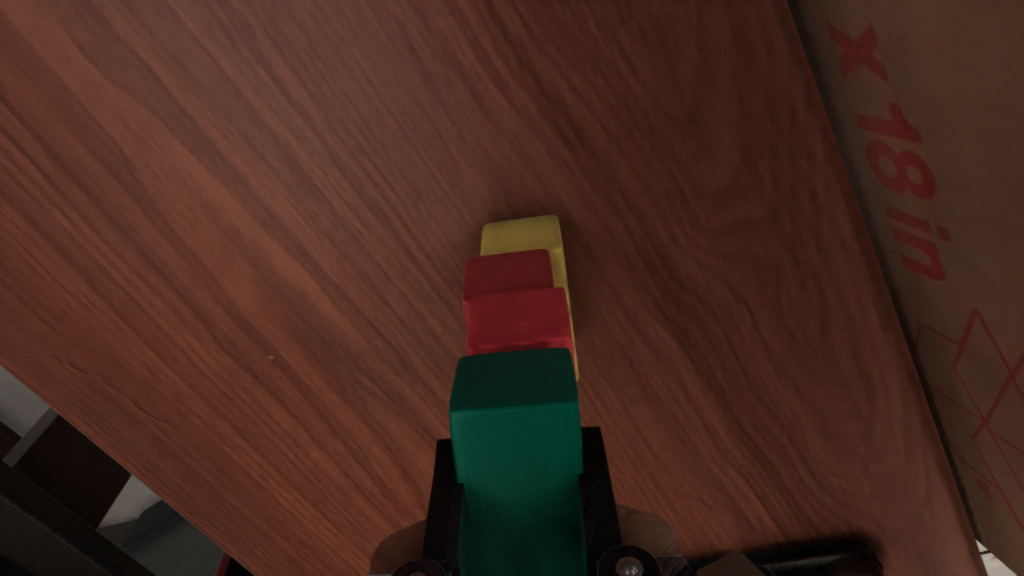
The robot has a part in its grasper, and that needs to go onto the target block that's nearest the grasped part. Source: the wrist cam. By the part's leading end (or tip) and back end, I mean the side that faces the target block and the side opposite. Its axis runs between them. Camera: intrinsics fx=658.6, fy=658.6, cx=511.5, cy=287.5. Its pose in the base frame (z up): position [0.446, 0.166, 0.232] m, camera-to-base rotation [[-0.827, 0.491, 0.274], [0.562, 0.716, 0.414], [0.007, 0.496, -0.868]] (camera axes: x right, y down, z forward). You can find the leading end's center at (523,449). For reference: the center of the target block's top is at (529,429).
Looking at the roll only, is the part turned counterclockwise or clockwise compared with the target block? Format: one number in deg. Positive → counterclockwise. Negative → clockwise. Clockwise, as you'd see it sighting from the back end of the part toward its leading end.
-1
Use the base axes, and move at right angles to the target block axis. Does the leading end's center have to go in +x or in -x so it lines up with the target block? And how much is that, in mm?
-x, 0.5 mm
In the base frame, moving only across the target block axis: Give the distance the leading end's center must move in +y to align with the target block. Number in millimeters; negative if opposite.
2.7
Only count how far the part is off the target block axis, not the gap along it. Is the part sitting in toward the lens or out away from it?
in
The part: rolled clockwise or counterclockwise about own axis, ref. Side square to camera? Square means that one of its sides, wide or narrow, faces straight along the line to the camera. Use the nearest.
Counterclockwise
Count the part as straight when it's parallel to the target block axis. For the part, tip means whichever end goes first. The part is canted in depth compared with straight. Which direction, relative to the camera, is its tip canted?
Away from the camera
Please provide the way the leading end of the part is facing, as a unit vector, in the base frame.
[0.09, 0.15, -0.98]
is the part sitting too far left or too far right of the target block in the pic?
too far left
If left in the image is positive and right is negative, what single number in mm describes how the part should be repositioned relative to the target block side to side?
-1.8 mm
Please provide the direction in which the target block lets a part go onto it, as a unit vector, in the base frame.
[0.00, 0.00, -1.00]
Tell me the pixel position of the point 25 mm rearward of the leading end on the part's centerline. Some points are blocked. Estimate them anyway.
(525,509)
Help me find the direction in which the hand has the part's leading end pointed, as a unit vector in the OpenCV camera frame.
[0.00, -0.34, 0.94]
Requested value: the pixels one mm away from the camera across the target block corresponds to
2.7
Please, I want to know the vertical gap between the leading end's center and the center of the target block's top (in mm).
10.2 mm
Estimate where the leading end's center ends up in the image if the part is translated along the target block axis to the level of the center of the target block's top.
(522,423)
